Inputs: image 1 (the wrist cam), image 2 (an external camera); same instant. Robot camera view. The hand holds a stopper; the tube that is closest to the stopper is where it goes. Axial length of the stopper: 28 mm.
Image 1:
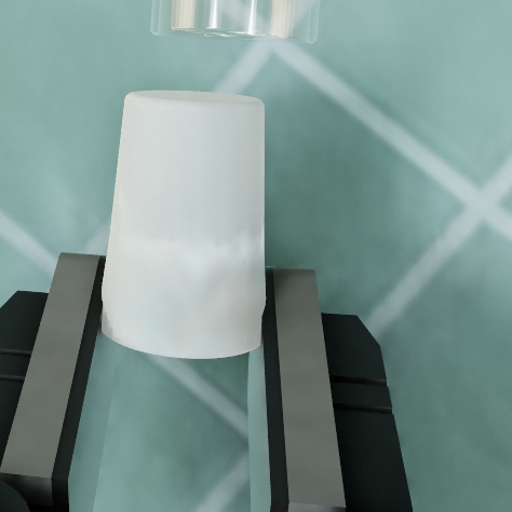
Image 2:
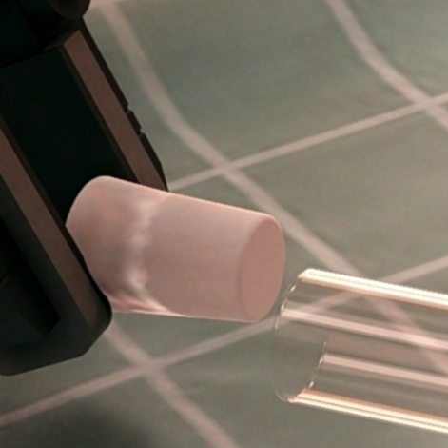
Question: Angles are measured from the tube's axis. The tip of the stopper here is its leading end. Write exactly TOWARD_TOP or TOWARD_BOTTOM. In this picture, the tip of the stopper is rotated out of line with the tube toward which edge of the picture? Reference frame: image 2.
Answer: TOWARD_TOP

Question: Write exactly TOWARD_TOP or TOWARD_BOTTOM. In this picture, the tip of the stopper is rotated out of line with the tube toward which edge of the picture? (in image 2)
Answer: TOWARD_TOP

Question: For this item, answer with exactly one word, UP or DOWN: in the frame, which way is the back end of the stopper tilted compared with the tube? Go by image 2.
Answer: DOWN

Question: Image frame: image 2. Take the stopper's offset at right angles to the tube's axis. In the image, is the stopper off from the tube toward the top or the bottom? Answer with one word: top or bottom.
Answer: top

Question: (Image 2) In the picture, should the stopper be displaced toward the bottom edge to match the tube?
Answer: Yes

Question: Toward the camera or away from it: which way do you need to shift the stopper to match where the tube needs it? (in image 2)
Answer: Away

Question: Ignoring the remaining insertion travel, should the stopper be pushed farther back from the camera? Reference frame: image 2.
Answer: Yes.
